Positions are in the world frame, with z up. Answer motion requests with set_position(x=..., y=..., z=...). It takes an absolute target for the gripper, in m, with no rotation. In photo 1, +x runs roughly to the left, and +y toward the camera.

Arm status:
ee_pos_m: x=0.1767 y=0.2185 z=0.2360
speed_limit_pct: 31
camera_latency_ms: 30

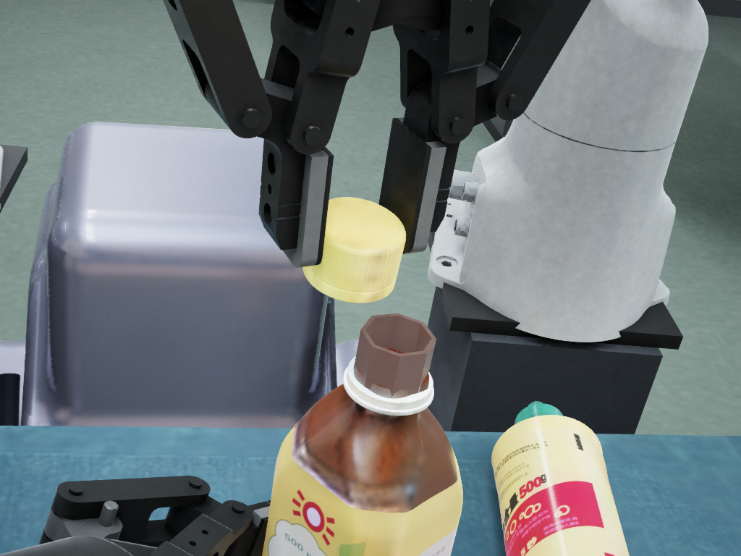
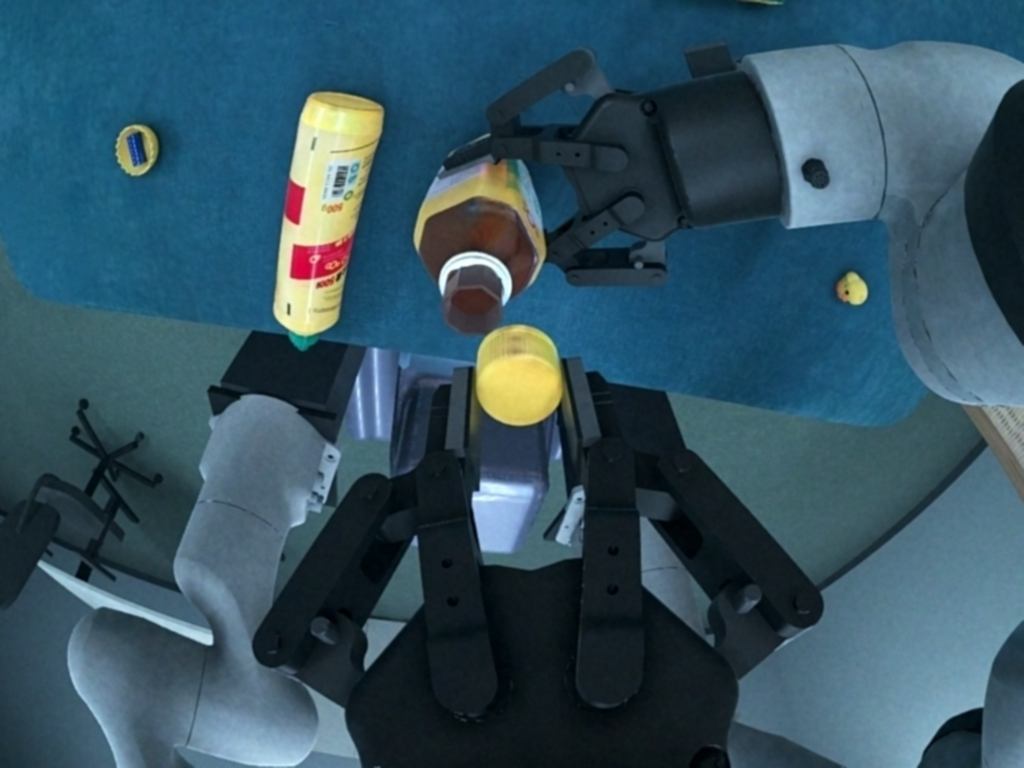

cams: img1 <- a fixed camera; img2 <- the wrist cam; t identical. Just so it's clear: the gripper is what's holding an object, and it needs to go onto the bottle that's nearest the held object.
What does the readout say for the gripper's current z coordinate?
0.2360
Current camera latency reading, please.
30 ms
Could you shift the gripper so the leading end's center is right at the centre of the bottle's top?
set_position(x=0.1584, y=0.2221, z=0.2175)
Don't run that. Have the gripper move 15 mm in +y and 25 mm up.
set_position(x=0.1767, y=0.2335, z=0.2610)
